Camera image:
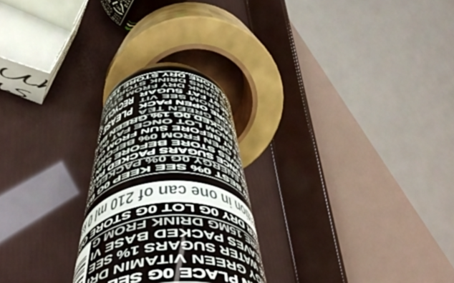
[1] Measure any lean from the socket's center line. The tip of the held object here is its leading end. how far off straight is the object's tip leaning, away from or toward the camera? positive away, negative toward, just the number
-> -19°
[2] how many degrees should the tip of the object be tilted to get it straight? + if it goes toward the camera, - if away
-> -19°
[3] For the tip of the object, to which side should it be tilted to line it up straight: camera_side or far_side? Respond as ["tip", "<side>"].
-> ["tip", "far_side"]
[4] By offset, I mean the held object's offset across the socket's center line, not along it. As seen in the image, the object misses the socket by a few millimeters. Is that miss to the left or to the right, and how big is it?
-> To the left, 12.1 mm
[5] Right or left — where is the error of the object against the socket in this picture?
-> Left
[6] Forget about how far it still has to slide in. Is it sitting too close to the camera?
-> Yes
